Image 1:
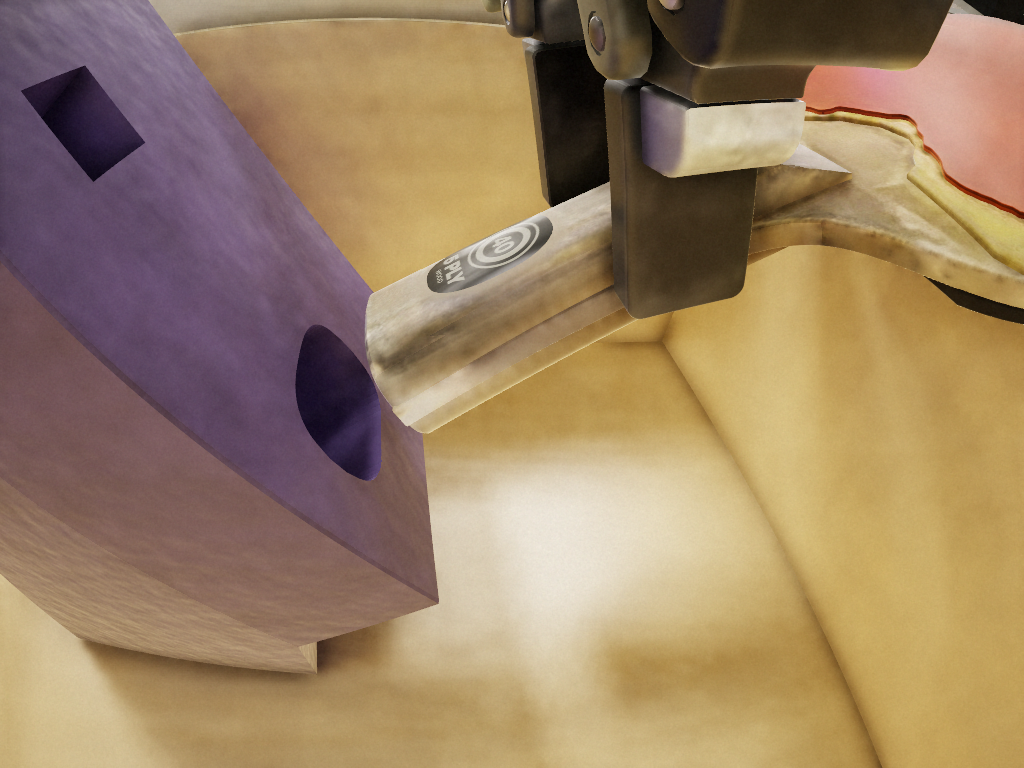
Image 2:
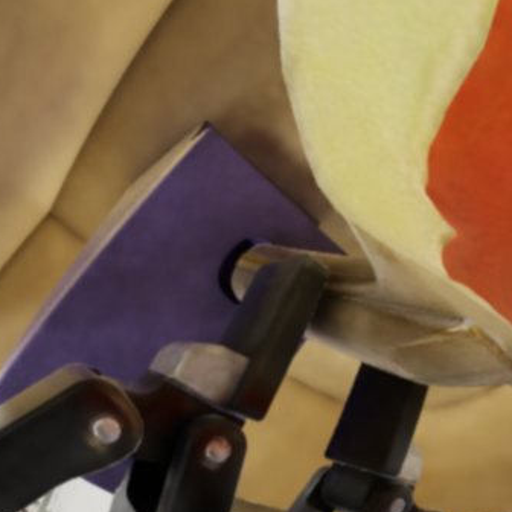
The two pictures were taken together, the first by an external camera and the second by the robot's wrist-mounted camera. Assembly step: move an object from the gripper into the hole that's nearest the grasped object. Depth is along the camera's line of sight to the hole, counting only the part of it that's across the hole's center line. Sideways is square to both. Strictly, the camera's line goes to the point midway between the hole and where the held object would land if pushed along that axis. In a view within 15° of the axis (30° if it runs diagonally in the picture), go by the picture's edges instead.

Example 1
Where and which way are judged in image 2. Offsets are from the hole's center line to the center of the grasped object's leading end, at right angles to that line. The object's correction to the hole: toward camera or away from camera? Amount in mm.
Away from camera, 1.7 mm.
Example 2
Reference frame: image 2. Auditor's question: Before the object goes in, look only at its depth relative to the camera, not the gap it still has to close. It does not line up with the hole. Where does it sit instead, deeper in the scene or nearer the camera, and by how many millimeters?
Nearer the camera, 1.7 mm
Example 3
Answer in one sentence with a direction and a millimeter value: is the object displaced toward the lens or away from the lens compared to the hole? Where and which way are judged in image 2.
It is displaced 1.7 mm toward the lens.
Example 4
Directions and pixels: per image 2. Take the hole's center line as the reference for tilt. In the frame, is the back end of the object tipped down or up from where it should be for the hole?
up
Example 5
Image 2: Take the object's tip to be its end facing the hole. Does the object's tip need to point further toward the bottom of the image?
No
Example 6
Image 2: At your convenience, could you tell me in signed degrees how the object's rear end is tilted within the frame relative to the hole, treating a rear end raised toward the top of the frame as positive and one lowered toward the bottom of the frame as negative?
+1.7°
